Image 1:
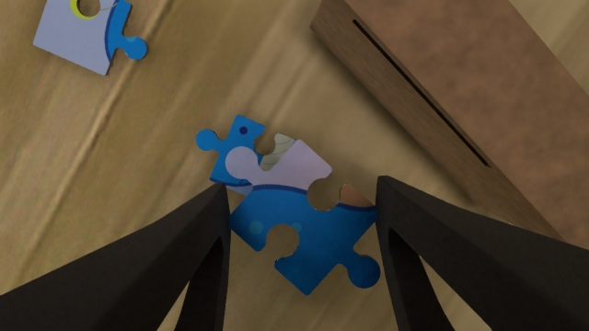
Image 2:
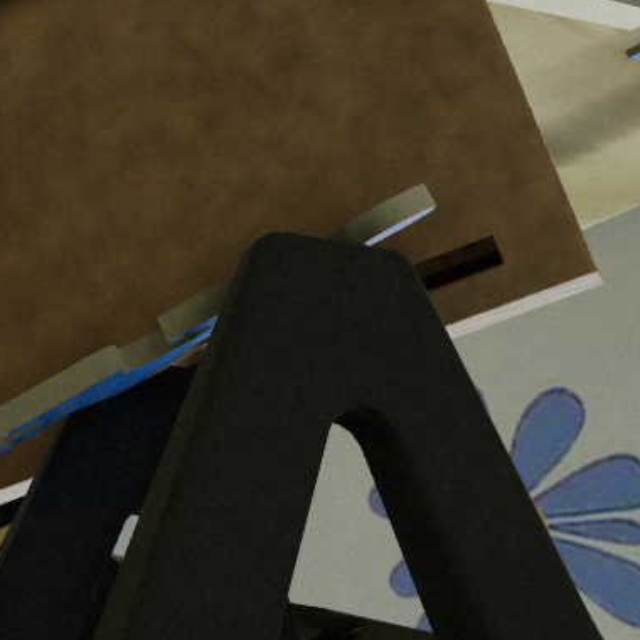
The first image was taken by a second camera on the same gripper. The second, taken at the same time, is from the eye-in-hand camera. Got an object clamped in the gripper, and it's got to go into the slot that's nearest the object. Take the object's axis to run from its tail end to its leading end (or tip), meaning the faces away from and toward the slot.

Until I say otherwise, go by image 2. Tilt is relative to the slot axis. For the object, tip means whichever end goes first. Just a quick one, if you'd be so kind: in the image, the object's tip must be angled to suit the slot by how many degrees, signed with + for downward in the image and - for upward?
+6°

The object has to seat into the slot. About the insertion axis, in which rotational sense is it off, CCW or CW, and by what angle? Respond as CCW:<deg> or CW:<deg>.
CCW:8

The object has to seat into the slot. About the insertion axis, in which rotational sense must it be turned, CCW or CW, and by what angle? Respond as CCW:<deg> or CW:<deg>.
CW:8

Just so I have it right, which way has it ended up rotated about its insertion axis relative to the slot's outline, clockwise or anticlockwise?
Anticlockwise
